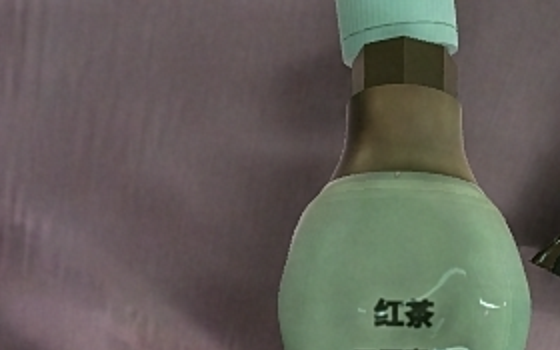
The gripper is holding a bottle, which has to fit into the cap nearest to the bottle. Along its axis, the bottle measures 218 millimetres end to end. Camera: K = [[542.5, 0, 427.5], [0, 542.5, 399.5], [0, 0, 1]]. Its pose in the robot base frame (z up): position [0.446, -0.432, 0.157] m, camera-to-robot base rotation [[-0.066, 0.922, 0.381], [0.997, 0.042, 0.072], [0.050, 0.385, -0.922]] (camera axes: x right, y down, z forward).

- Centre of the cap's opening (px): [401, 57]
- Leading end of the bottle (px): [404, 64]
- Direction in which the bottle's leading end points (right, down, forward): [0.01, -0.99, -0.11]
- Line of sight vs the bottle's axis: 65°
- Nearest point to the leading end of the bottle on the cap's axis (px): [403, 76]
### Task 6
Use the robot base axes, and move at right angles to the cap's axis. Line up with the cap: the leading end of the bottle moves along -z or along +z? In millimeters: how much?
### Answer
Can't tell exactly from this view: probably between 19.0 mm -z and 8.0 mm -z. I'd look again from closer, or from another side.
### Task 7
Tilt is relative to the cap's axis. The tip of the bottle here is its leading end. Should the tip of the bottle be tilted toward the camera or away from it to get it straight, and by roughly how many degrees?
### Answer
Toward the camera, 16°
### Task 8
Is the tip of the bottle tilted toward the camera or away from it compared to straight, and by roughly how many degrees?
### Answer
Away from the camera, 16°
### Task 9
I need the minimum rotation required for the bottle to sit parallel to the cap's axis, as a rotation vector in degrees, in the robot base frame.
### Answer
[-3, 15, 7]
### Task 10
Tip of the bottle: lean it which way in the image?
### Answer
Left
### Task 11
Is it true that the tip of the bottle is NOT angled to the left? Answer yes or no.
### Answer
yes
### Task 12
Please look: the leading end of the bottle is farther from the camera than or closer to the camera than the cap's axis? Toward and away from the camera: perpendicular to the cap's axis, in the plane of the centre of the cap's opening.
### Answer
Closer
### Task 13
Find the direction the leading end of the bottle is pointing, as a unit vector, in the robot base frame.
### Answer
[-0.96, -0.04, -0.28]
